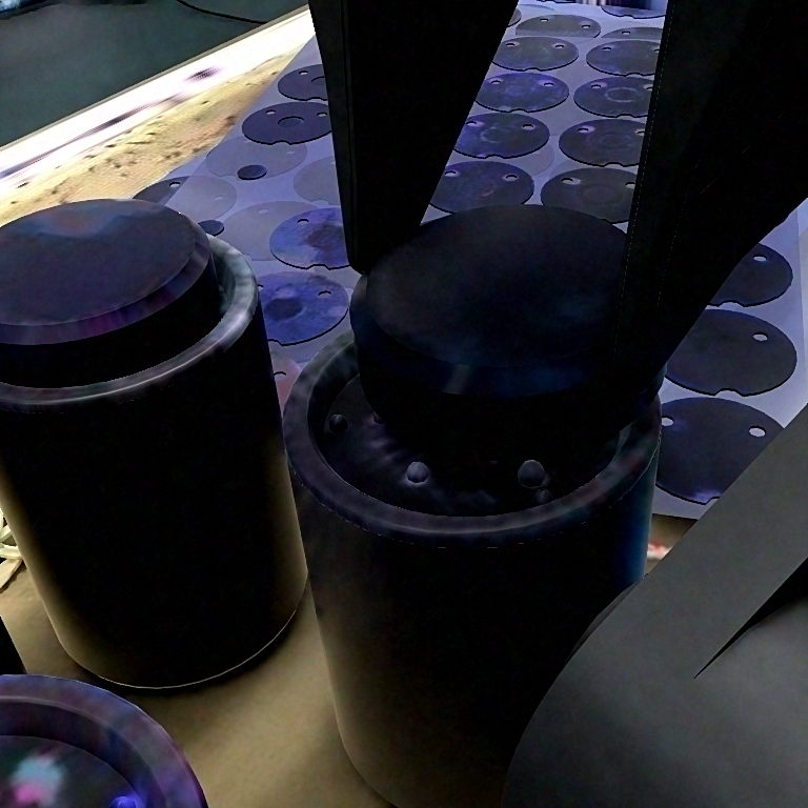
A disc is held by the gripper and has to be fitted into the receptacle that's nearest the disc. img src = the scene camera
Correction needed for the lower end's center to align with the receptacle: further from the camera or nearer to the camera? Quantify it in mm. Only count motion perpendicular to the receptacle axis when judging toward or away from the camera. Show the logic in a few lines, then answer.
Lower end at (510,354), receptacle at (468,398)
Gap along the axis ≈ 5.7 mm
Pushed straight in, it lands at (510,378)
Its miss has a component of 19.8 px further from the camera
Scale that way ≈ 3.21 px/mm
Offset = 19.8 / 3.21 = 6.2 mm
=> Nearer, 6.2 mm
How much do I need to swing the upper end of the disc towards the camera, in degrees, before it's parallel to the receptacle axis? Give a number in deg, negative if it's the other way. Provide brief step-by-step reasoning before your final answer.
If it were straight, the disc would be seen about 54° from end-on
It's seen about 52° from end-on
Its upper end leans 54 - 52 = 2° nearer to the camera, so its lower end points further from the camera
=> -2
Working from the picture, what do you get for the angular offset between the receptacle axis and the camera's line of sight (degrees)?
51°
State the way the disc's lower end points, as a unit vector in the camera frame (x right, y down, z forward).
[0.11, 0.75, 0.65]
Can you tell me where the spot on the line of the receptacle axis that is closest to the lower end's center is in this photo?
(468,375)
